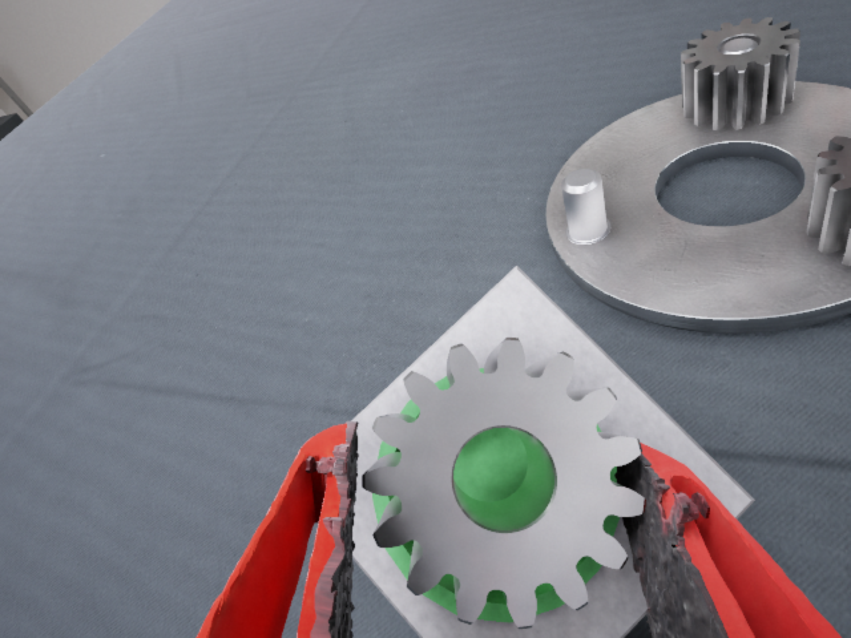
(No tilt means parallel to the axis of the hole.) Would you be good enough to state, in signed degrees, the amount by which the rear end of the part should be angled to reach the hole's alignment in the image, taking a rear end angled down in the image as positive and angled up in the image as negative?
-1.6°

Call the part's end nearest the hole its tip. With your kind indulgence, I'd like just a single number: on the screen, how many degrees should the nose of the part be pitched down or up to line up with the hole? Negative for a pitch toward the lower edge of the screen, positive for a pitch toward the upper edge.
-1.6°

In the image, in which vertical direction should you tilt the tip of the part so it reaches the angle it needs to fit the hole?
Down

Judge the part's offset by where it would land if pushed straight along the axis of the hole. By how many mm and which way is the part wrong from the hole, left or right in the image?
2 mm left

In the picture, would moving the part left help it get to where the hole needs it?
No

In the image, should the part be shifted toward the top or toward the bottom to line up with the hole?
Toward the bottom

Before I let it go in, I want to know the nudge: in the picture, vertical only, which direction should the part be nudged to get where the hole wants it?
Down

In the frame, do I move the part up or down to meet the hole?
down
